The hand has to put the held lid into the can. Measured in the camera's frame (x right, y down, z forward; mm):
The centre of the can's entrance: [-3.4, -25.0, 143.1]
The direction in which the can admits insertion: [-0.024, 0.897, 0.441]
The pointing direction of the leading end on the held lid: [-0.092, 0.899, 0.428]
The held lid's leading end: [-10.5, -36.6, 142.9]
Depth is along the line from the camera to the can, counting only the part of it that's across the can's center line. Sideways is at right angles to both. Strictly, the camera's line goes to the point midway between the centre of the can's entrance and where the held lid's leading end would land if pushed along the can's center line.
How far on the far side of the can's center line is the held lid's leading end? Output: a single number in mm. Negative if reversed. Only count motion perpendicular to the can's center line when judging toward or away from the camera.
5.2
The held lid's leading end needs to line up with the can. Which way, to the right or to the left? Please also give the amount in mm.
right, 7.2 mm
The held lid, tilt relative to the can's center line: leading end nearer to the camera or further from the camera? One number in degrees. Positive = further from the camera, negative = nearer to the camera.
-1
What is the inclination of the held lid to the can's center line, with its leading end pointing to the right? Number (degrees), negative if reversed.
-4
